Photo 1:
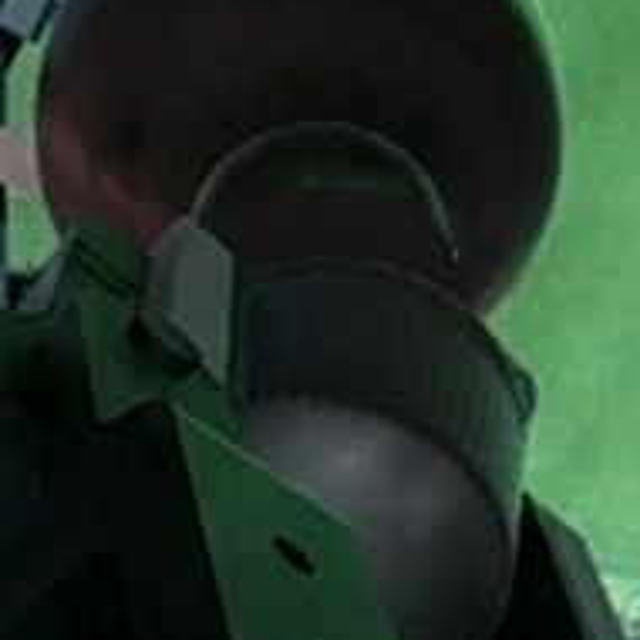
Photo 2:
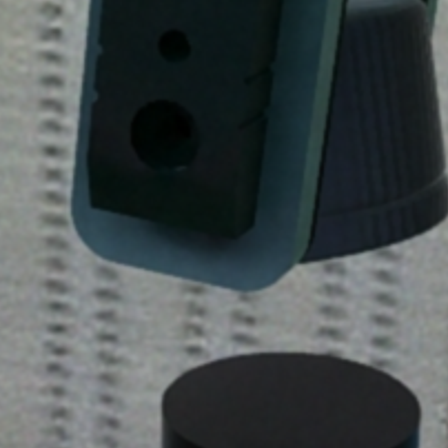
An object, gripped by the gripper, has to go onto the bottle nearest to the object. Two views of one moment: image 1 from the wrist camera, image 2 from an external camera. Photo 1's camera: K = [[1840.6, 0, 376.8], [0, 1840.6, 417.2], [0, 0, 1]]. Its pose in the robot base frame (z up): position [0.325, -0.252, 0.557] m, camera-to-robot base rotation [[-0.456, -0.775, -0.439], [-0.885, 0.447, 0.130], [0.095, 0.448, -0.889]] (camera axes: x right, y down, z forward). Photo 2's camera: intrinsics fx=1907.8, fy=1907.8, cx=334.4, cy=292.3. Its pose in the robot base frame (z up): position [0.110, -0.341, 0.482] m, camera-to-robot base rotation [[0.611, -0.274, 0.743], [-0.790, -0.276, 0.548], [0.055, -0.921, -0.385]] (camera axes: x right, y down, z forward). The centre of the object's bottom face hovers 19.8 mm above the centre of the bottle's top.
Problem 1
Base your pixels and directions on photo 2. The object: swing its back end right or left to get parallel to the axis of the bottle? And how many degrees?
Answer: right, 9°
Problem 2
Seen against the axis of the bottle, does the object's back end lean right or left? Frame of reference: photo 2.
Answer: left
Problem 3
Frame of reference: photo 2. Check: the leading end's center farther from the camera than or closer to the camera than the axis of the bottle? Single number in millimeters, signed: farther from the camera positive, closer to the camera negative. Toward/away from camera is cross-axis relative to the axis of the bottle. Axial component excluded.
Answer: 0.0
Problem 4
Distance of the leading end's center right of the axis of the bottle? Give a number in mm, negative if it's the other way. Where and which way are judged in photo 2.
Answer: -0.7
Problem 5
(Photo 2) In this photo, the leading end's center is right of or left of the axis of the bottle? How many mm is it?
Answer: left, 0.7 mm
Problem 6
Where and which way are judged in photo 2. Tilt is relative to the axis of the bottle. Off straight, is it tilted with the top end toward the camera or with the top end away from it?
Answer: Top away
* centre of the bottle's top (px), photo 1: (329, 321)
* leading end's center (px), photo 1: (342, 418)
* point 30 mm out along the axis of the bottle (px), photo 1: (355, 466)
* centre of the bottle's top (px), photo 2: (291, 404)
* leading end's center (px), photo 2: (293, 231)
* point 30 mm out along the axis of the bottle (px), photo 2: (305, 137)
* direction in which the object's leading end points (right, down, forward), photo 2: [0.11, 0.96, 0.25]
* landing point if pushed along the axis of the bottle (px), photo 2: (285, 403)
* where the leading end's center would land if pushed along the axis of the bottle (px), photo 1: (326, 327)
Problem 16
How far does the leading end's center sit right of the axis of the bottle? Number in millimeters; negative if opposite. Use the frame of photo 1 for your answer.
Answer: -0.4
